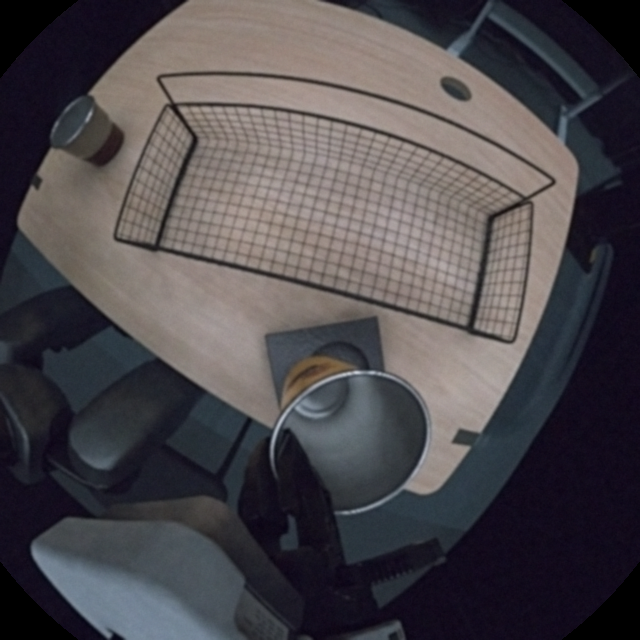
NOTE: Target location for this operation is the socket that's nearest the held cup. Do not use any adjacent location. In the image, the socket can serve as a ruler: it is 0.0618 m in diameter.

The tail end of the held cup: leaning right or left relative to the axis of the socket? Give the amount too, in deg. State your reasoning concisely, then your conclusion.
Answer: Leading end at x=318, y=389
50 mm back along its center line: x=330, y=409
If it were straight, that would be at x=320, y=411
The difference has a component of 10.4 px right
At about 1.44 px/mm, that's 10.4 / 1.44 = 7.2 mm
Its tail end leans asin(7.2 / 50) = 8° that way, so its leading end points left
Answer: Right, 8°
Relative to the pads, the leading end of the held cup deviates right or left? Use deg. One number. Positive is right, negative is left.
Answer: -10
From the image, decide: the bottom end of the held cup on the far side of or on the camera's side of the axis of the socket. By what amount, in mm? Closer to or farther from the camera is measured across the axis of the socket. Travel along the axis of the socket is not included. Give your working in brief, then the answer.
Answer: Leading end at x=318, y=389, socket at x=338, y=373
Gap along the axis ≈ 24.9 mm
Pushed straight in, it lands at x=317, y=381
Its miss has a component of 3.7 px away from the camera
Scale that way ≈ 1.0 px/mm
Offset = 3.7 / 1.0 = 3.7 mm
Answer: Far side, 3.7 mm
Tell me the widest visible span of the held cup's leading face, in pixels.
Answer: 66 px
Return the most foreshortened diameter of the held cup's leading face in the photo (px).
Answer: 62 px
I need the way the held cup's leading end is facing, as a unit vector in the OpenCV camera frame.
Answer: [-0.17, -0.04, 0.98]
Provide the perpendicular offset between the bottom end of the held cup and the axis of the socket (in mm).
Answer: 21.0 mm
